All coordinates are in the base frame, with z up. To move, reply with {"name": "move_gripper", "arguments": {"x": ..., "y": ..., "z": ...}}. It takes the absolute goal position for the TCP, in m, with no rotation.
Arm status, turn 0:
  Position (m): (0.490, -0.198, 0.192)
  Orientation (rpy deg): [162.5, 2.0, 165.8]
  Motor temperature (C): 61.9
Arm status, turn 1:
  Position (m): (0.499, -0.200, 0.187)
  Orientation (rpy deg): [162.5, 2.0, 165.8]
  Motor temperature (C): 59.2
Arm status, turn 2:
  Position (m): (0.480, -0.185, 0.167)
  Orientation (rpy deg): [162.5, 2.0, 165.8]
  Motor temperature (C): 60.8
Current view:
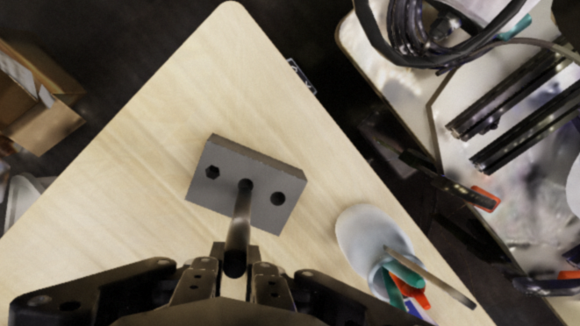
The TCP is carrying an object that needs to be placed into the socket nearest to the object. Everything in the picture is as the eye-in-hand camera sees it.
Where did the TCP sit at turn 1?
(0.499, -0.200, 0.187)

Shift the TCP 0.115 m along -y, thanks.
{"name": "move_gripper", "arguments": {"x": 0.480, "y": -0.300, "z": 0.167}}
